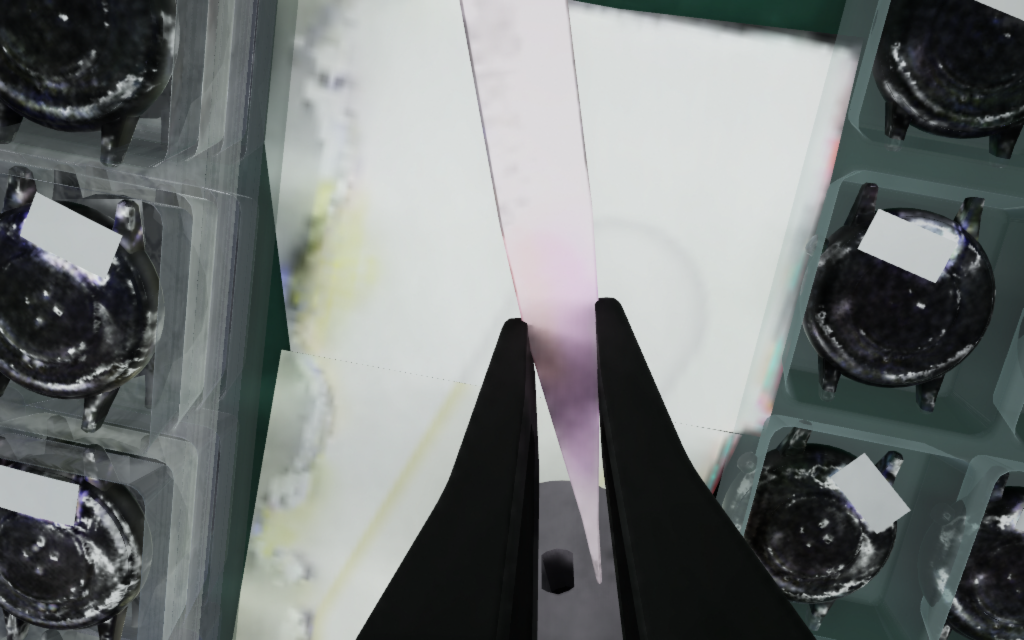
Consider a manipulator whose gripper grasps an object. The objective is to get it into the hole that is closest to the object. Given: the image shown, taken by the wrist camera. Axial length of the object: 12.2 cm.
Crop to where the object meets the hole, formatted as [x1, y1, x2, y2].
[500, 440, 700, 640]
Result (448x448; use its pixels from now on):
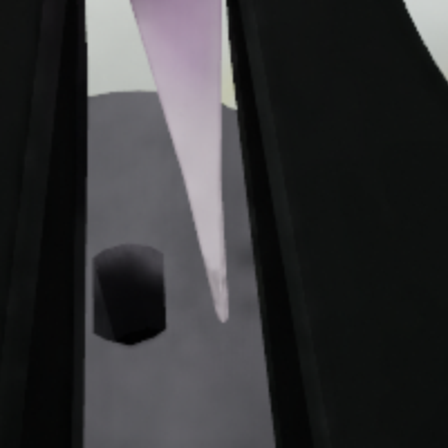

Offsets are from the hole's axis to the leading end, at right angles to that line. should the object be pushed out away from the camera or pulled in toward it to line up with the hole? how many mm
pushed out away from the camera, 2.7 mm

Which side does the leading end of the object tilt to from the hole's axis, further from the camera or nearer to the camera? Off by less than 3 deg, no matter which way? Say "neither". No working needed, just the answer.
Nearer

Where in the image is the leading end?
(221, 292)

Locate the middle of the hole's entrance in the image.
(128, 293)

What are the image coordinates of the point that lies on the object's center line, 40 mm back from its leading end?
(181, 21)

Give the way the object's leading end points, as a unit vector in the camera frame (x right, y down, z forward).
[0.15, 0.73, 0.67]

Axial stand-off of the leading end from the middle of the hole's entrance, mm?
2.0 mm

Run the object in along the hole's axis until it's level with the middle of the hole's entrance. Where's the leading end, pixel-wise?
(223, 302)
